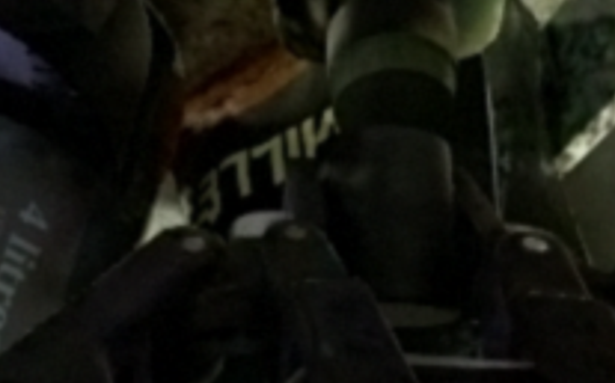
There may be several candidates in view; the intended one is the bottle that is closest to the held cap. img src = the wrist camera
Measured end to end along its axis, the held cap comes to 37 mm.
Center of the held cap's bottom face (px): (380, 153)
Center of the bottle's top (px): (393, 112)
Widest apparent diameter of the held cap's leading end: 135 px
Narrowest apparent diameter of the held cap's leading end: 51 px
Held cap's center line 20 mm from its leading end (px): (382, 236)
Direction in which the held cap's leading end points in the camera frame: [0.06, -0.91, 0.40]
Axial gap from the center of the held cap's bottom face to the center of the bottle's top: 5.5 mm
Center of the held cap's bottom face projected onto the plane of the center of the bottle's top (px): (379, 135)
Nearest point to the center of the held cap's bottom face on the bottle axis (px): (394, 130)
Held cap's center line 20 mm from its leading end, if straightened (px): (381, 223)
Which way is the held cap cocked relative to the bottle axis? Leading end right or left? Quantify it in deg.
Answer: 0°
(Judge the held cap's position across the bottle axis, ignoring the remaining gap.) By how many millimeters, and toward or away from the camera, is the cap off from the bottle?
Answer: 7.8 mm away from the camera.
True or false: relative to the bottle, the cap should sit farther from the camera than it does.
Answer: False
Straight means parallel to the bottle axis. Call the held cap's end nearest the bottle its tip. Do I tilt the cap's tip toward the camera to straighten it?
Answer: No.
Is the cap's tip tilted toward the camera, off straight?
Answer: Yes.
